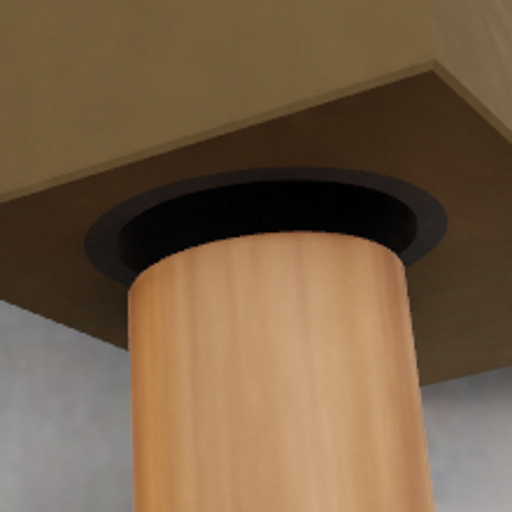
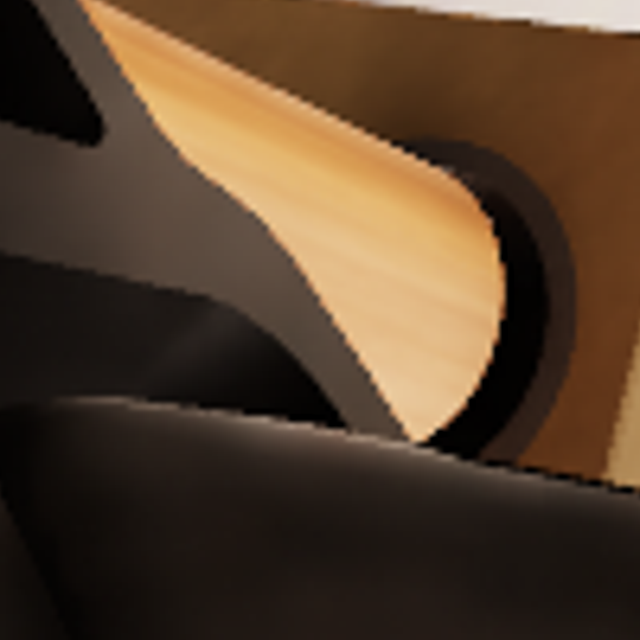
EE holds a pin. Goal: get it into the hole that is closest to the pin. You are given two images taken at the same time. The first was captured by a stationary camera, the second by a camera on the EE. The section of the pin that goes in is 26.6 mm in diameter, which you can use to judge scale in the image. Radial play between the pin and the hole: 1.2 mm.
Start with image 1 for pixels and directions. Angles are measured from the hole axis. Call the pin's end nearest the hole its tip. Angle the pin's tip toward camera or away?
away
